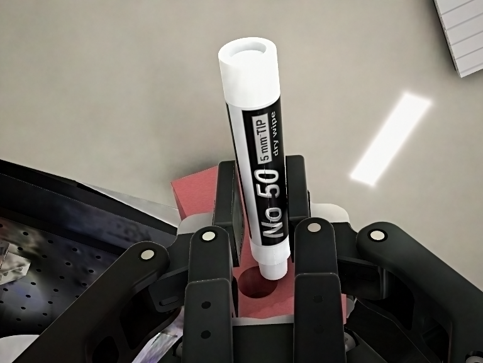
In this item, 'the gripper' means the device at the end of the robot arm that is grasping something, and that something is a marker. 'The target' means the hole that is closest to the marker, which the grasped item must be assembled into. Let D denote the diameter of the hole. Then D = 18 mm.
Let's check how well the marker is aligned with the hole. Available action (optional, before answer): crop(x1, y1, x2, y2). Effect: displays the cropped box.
crop(210, 150, 410, 350)
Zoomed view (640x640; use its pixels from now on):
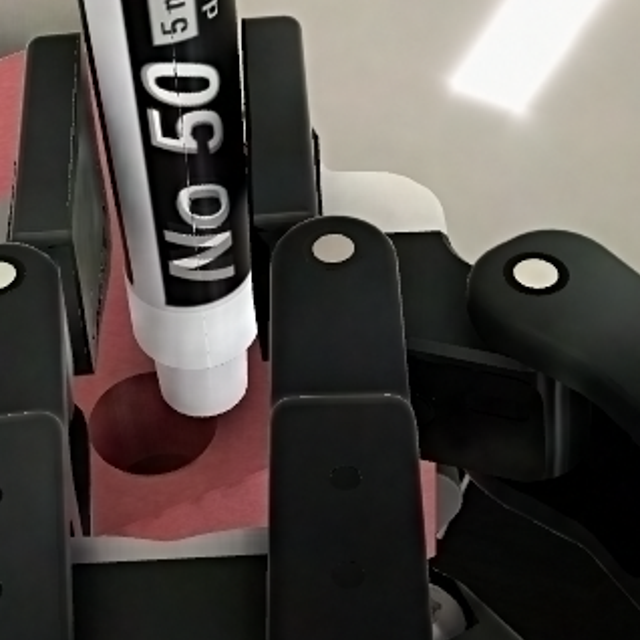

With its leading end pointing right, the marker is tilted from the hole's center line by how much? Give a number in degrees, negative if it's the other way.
-1

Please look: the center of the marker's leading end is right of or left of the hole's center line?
right

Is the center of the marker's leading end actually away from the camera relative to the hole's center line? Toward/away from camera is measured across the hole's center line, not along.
yes

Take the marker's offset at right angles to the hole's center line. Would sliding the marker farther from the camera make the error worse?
Yes

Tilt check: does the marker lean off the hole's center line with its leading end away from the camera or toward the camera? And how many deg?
0°

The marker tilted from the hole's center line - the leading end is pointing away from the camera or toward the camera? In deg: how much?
0°
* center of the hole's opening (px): (152, 422)
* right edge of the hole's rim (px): (216, 412)
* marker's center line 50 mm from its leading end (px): (170, 106)
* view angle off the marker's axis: 40°
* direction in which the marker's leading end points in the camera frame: [0.12, 0.76, 0.64]
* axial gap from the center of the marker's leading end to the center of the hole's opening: 5.3 mm
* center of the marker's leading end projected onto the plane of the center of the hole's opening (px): (207, 406)
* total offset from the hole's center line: 7.9 mm
